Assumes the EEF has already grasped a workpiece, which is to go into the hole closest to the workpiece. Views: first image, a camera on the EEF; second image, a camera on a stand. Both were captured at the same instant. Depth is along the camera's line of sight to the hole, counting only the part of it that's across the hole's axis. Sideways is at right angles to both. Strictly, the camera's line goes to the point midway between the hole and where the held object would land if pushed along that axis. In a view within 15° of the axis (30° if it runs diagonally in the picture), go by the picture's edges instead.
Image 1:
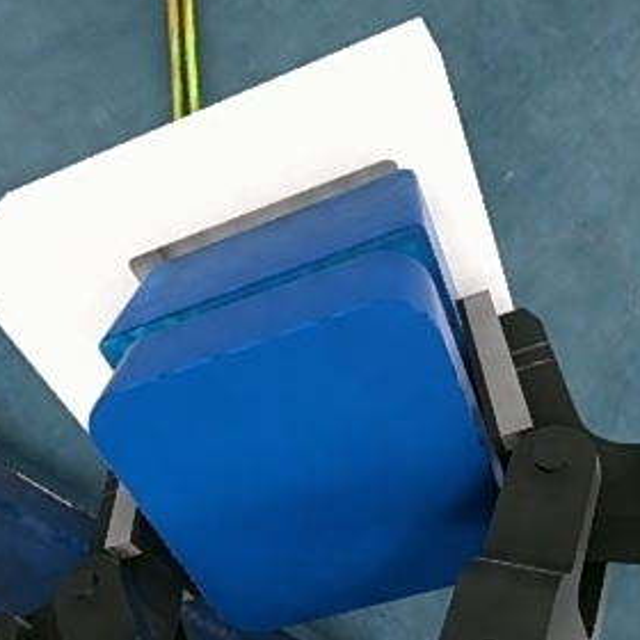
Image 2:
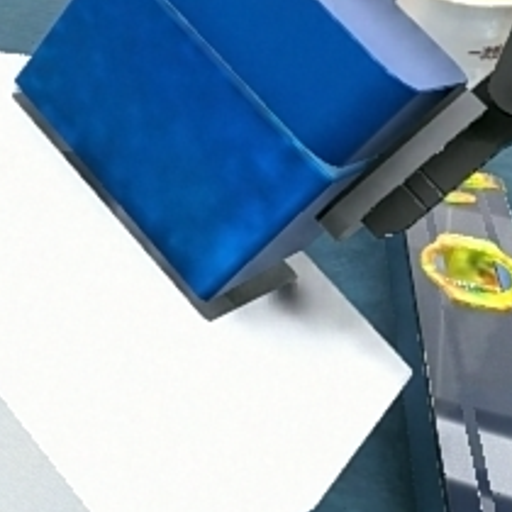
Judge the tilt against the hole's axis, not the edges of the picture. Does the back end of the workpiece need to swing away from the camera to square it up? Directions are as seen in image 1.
Yes
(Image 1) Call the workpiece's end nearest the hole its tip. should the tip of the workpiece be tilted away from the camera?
no
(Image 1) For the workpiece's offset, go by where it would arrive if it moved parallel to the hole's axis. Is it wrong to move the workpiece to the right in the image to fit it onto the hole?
Yes
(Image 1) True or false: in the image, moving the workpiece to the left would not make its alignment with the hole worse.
True
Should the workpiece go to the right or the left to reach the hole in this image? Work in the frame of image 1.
The left
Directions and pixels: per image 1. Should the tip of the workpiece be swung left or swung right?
It should be swung left.
